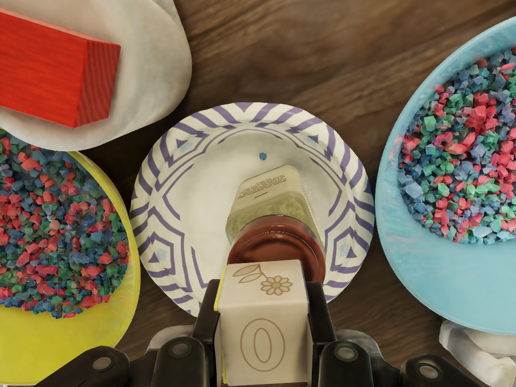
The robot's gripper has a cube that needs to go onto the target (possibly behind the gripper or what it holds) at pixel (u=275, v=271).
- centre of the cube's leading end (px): (265, 296)
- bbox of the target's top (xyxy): [226, 224, 326, 314]
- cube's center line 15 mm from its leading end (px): (265, 318)
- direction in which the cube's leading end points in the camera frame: [0.02, -0.26, 0.97]
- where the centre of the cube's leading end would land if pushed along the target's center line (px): (266, 270)
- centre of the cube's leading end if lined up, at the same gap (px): (276, 297)
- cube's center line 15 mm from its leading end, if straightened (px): (264, 319)
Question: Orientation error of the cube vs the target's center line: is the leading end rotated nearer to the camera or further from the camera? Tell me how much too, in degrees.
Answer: further, 2°
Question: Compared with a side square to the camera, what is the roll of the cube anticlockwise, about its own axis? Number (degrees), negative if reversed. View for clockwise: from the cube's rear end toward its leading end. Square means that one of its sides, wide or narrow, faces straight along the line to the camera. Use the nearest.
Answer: 5
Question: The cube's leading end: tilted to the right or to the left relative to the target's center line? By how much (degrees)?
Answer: left, 1°
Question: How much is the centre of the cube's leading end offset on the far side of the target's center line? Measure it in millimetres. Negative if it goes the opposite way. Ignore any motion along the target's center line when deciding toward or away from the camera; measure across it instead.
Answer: -0.2
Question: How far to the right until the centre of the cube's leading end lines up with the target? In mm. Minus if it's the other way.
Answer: 4.3
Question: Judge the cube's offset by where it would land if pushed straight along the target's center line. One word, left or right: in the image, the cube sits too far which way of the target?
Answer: left
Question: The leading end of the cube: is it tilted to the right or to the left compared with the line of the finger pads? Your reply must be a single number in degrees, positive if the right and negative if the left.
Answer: 0
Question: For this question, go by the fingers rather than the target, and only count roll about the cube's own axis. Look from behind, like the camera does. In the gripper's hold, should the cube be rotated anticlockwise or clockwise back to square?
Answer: It should be rotated clockwise by 5 degrees.
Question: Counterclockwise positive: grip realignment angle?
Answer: -5°
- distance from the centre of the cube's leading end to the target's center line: 4.3 mm
